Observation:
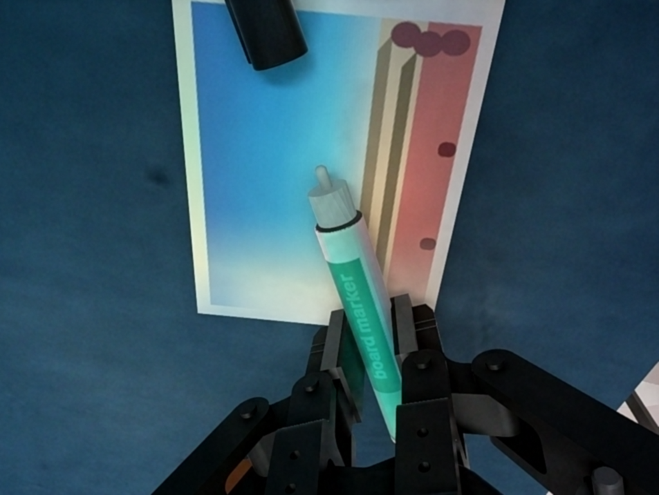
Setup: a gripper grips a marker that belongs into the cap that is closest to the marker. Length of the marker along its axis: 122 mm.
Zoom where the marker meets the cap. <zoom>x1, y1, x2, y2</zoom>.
<zoom>120, 0, 450, 330</zoom>
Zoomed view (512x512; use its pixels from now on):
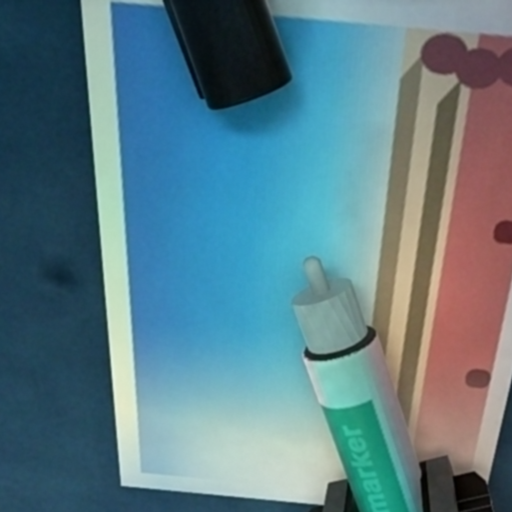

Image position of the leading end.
(309, 256)

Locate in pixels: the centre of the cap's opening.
(251, 95)

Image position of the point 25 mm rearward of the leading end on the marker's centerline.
(347, 368)

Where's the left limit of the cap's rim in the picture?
(214, 108)

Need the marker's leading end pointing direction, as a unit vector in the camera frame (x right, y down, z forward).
[-0.31, -0.86, -0.41]

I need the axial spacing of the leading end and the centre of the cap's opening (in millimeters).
30.5

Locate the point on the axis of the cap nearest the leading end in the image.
(304, 247)

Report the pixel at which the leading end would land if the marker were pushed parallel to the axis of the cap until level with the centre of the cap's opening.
(254, 98)

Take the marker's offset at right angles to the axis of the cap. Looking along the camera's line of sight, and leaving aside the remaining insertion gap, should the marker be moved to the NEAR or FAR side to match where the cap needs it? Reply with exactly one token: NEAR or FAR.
FAR

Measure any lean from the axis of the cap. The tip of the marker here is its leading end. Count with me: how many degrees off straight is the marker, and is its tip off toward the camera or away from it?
4 degrees, away from the camera.

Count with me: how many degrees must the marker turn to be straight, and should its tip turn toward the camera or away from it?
4 degrees, toward the camera.

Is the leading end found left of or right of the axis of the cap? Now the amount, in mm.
0.4 mm right

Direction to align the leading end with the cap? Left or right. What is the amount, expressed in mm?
0.4 mm left
